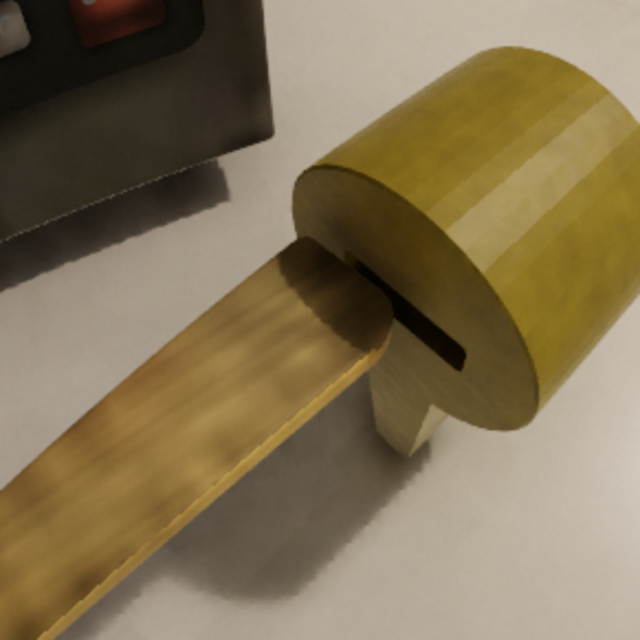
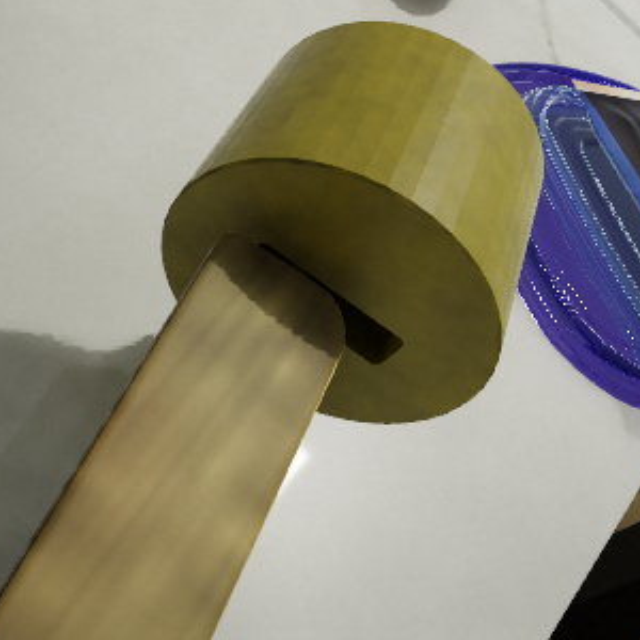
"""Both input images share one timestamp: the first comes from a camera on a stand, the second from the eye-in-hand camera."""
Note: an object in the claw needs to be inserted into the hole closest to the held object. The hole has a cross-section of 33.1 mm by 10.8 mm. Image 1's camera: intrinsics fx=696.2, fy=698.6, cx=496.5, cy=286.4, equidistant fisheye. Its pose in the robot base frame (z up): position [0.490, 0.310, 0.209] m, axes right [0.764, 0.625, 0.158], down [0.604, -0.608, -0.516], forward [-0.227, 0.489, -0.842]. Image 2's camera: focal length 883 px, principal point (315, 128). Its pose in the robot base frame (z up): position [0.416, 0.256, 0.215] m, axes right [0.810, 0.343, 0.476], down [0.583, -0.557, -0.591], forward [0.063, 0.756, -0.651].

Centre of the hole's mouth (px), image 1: (401, 310)
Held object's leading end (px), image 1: (362, 279)
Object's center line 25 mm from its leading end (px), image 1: (264, 356)
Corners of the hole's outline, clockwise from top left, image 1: (343, 246), (467, 351), (461, 374), (344, 275)
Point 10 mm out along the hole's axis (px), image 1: (366, 342)
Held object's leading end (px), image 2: (291, 275)
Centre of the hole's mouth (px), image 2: (320, 305)
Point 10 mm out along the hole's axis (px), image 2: (301, 345)
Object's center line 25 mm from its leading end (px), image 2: (233, 377)
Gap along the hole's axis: 2.7 mm
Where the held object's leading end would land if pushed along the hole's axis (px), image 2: (296, 265)
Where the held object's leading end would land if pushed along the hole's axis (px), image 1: (371, 271)

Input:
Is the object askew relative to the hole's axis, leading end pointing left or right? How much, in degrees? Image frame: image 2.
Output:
1 deg right

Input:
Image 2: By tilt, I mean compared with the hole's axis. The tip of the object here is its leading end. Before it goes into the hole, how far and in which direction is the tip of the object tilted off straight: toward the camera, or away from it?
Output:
3° away from the camera

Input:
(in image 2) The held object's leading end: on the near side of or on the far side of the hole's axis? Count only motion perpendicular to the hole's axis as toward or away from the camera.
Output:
Near side

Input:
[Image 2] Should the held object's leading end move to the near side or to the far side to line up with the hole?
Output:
Far side

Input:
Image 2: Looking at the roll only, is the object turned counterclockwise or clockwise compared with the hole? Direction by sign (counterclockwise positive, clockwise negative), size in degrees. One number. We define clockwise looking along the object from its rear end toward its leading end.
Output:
-1
